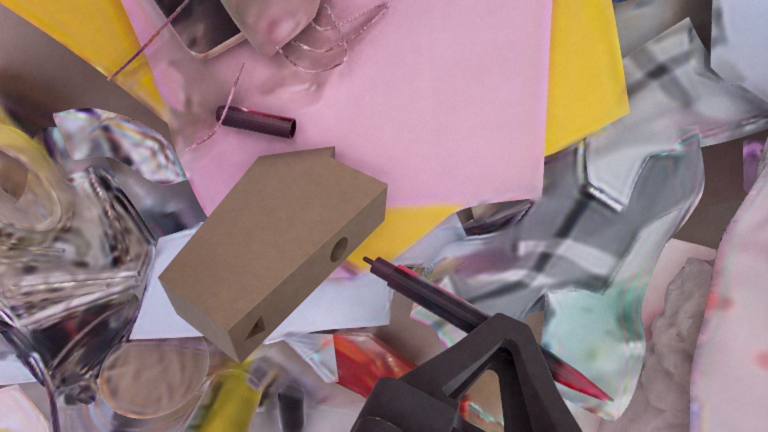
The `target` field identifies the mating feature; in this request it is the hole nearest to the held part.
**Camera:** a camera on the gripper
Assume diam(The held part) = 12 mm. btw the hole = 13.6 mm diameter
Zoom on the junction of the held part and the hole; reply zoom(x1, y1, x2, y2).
zoom(300, 180, 440, 320)
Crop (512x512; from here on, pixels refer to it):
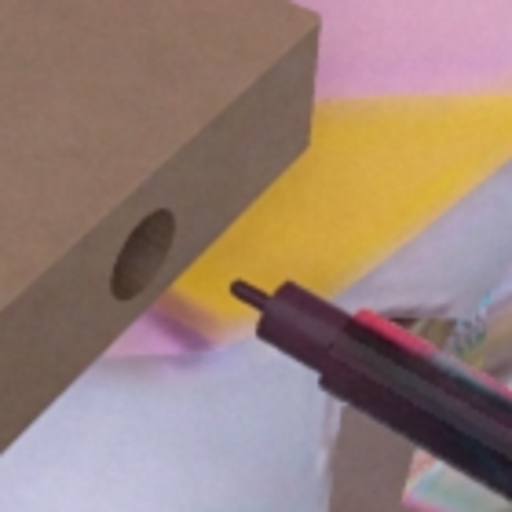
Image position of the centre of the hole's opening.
x=143, y=255
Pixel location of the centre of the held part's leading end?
x=231, y=284
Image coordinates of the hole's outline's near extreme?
x=123, y=244
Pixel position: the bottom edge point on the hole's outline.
x=117, y=300
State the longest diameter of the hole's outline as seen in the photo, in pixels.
105 px
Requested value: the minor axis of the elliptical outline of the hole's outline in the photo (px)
44 px
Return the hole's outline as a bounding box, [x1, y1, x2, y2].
[110, 208, 175, 301]
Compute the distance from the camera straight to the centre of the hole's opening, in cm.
19.0 cm
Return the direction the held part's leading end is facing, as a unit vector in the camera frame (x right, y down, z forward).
[-0.83, -0.43, 0.36]
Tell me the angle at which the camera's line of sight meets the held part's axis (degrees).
69 degrees
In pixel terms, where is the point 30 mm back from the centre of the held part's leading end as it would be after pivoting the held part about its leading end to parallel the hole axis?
x=426, y=393
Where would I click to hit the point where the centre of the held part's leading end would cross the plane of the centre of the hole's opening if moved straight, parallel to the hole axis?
x=168, y=248
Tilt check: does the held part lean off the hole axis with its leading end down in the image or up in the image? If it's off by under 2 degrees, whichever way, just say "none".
none
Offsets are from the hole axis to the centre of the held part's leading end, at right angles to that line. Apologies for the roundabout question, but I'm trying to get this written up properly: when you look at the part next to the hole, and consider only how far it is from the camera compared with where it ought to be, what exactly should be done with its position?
Move it closer to the camera
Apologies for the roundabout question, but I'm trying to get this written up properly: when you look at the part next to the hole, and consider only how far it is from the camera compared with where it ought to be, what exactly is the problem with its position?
It's too far from the camera
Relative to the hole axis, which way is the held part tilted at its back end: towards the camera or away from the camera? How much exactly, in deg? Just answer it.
0 degrees
